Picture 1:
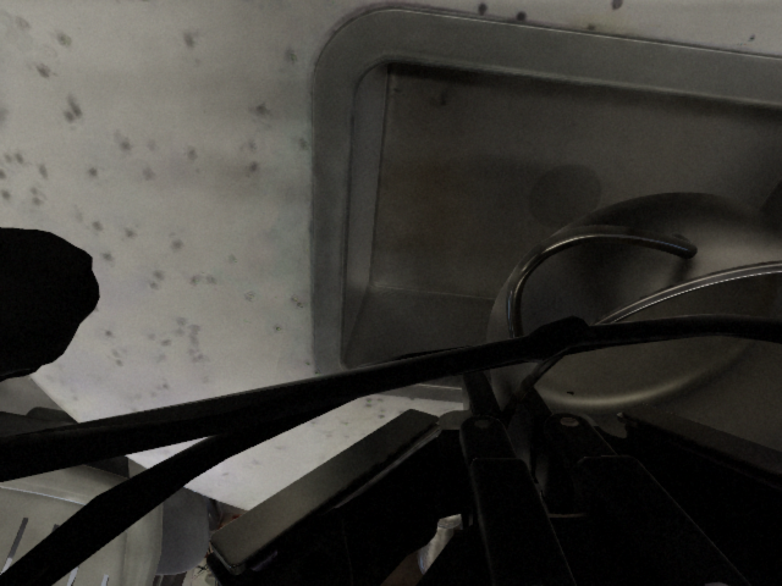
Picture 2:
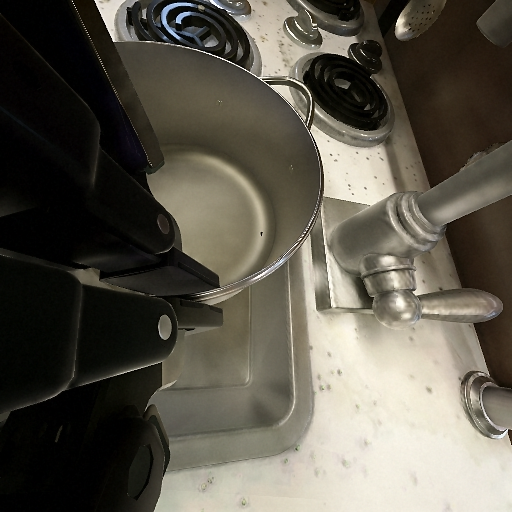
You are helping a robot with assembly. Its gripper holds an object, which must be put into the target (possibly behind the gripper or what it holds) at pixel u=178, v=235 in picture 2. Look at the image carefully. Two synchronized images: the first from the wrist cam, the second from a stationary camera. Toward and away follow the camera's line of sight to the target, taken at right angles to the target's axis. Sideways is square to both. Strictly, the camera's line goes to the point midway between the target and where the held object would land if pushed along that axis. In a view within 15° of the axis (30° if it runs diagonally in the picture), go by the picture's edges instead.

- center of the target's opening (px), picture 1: (602, 288)
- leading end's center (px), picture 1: (622, 312)
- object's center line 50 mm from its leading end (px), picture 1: (683, 405)
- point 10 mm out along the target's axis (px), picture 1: (609, 303)
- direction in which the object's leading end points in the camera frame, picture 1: [0.00, -0.59, 0.81]
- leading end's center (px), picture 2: (186, 219)
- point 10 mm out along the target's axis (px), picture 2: (177, 229)
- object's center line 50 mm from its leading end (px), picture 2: (178, 162)
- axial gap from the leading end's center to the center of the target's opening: 10.0 mm
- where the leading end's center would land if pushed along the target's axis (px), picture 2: (186, 226)
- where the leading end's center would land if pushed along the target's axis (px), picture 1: (614, 297)
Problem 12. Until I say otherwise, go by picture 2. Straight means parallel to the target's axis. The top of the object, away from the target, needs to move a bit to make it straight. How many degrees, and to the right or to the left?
4° to the right
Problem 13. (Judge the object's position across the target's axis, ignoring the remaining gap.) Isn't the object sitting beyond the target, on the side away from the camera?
Yes
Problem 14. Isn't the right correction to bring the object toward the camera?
Yes
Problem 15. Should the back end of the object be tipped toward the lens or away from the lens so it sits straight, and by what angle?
Toward the lens, 2°
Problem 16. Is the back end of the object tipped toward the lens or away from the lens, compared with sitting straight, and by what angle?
Away from the lens, 2°
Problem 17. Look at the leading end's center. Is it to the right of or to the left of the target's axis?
right
